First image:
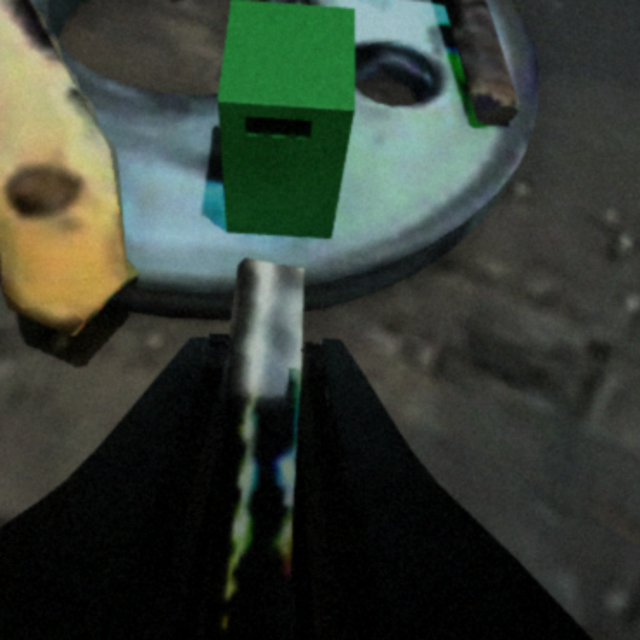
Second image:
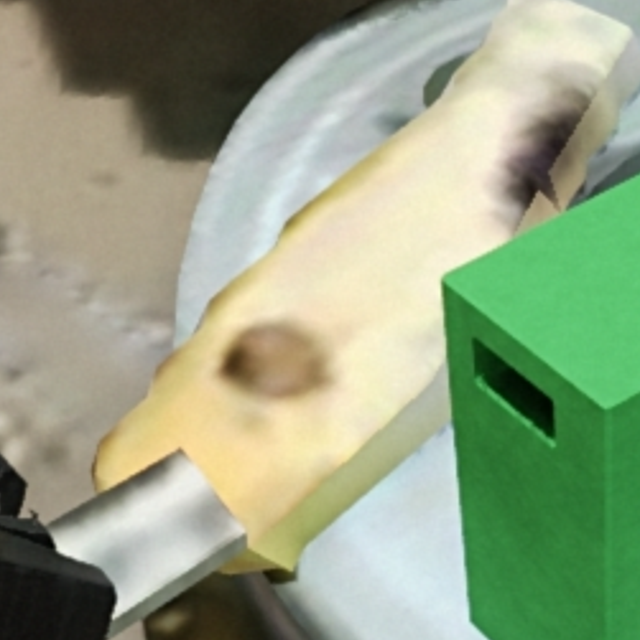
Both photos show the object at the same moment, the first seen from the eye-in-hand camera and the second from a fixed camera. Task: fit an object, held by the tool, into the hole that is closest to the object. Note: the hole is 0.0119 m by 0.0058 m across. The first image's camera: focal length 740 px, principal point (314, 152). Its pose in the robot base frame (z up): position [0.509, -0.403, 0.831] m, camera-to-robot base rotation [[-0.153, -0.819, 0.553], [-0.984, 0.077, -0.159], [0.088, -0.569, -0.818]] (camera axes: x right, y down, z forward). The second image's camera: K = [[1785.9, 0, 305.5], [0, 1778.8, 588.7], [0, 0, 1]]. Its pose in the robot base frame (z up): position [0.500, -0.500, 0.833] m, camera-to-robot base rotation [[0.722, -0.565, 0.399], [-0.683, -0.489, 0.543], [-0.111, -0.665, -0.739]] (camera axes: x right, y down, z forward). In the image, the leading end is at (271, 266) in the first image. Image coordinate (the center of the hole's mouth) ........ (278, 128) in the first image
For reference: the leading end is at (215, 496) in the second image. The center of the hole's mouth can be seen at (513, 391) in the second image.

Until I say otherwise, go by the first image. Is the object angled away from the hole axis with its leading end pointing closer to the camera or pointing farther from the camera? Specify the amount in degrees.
closer, 6°
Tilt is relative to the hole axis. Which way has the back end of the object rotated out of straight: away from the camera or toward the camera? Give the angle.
Away from the camera, 6°
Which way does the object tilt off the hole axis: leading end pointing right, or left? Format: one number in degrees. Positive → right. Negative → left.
0
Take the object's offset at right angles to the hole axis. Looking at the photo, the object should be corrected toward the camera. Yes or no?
No
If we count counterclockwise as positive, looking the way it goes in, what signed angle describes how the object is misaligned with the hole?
-20°
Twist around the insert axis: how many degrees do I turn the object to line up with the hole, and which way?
20°, counterclockwise
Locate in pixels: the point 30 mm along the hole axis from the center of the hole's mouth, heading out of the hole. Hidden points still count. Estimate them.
(266, 282)
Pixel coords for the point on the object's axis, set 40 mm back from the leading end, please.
(247, 575)
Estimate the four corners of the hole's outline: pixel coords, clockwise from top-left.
(245, 116), (312, 120), (310, 140), (245, 135)
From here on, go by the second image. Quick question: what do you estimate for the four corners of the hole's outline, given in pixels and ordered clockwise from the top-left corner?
(471, 334), (554, 400), (555, 450), (475, 383)
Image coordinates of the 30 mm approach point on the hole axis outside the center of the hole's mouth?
(226, 545)
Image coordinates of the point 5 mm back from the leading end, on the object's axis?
(163, 528)
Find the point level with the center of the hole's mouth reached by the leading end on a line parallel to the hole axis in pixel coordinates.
(514, 339)
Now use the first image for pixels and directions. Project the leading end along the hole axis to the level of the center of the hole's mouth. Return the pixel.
(282, 106)
